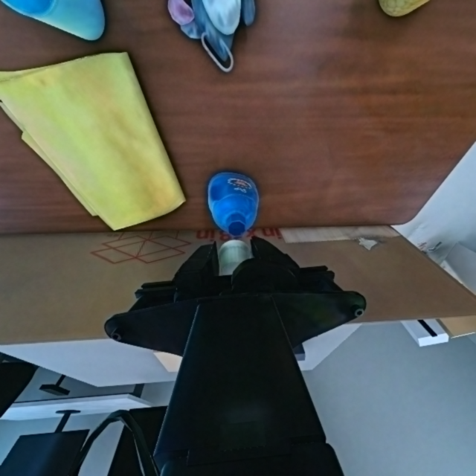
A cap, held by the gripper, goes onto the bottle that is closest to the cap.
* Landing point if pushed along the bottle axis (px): [233, 230]

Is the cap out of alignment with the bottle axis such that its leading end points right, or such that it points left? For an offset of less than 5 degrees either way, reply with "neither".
neither

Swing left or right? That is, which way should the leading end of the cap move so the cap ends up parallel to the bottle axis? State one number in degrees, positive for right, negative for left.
0
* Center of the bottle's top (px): [236, 228]
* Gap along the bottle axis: 3.2 cm

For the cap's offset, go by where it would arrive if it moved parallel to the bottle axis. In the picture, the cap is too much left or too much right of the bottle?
Too much left

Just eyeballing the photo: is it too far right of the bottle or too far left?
It's too far left.

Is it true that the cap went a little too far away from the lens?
Yes

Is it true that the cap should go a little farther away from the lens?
No

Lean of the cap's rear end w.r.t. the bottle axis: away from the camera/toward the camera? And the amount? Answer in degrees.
Toward, 5 degrees
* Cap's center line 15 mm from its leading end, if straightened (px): [235, 265]
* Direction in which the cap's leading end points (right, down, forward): [-0.06, -0.53, 0.84]
